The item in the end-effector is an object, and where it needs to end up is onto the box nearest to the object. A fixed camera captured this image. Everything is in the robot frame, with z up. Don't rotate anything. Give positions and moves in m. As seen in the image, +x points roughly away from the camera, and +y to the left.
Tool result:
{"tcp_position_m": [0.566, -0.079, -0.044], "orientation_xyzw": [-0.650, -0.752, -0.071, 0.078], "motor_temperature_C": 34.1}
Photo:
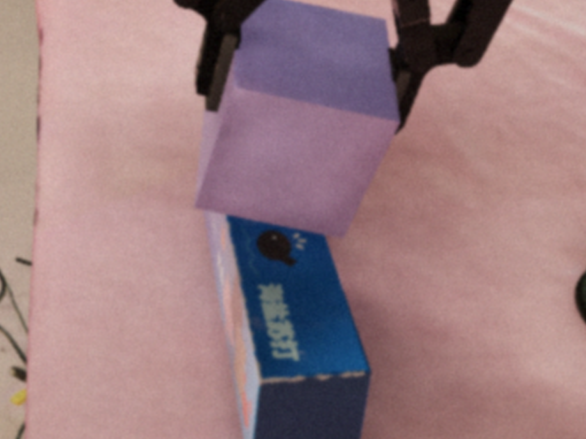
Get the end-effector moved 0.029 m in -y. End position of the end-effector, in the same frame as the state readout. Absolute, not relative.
[0.566, -0.108, -0.044]
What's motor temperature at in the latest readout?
34.1 C
